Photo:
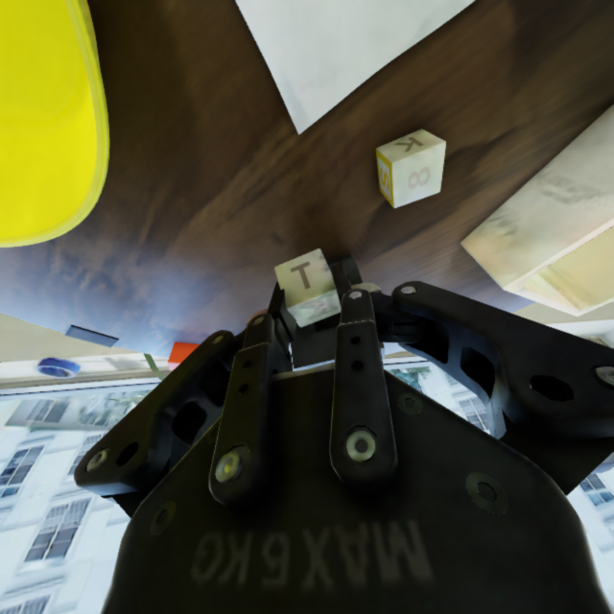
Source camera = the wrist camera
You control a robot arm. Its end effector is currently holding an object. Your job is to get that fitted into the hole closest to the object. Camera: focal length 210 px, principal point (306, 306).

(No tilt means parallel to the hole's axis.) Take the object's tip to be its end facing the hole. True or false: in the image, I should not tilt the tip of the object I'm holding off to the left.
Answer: True
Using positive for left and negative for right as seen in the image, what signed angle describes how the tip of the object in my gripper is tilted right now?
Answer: 5°
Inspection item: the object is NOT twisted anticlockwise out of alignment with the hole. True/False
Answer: False
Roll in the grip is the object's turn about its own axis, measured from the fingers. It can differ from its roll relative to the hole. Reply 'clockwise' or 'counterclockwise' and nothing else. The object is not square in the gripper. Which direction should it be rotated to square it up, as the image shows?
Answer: clockwise
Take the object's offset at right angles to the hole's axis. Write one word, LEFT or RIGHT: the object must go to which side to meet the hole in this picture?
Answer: RIGHT
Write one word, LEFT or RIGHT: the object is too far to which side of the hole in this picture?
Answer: LEFT
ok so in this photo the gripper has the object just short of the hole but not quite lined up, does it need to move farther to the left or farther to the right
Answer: farther to the right
